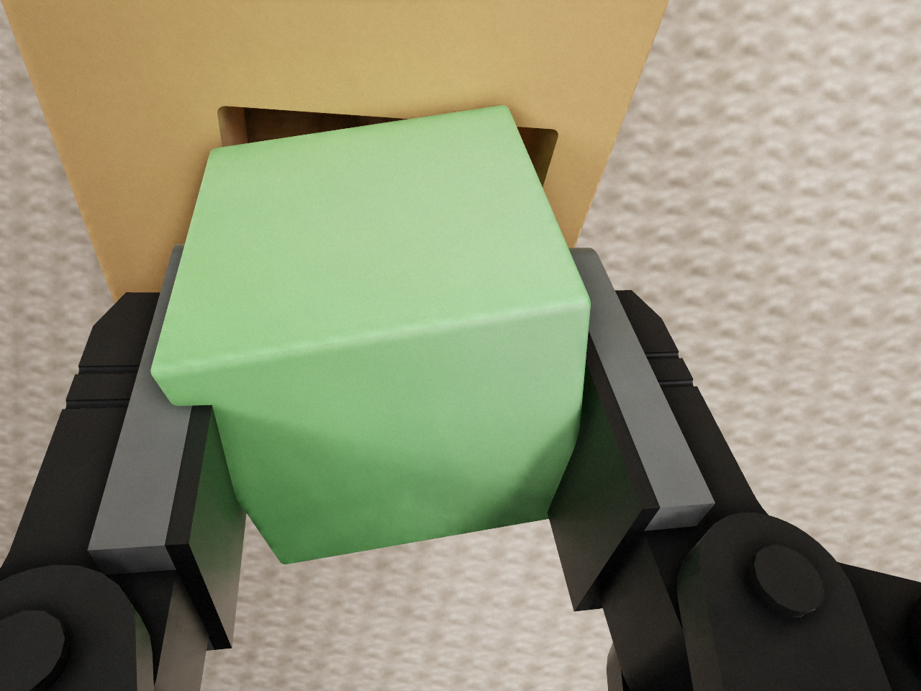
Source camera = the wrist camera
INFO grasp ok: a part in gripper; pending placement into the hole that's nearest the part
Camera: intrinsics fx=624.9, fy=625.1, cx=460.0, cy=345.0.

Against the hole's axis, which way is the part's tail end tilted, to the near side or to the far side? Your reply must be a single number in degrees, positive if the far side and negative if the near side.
-4.4
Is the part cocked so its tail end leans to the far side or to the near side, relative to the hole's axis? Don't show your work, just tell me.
Near side
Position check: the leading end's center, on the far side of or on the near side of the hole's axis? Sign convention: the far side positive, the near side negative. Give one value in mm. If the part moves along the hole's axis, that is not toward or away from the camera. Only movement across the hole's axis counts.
-2.3
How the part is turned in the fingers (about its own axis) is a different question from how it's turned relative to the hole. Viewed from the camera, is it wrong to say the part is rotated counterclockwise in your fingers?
No
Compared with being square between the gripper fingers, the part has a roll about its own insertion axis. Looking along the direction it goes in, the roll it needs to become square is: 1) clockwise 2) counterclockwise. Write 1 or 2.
1
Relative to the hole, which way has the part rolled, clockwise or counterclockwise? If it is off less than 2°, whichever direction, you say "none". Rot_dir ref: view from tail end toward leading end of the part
Counterclockwise
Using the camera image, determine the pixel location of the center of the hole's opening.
[386, 248]
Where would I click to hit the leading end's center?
[385, 244]
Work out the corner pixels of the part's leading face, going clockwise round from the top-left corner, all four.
[208, 146], [508, 101], [515, 316], [293, 352]
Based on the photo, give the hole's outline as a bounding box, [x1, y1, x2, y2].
[216, 105, 560, 341]
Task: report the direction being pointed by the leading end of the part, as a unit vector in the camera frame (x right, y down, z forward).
[-0.14, -0.71, 0.69]
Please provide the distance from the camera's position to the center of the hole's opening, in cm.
9.2 cm
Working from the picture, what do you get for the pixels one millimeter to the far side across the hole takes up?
5.3
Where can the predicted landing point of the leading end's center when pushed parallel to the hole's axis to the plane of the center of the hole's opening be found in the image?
[384, 236]
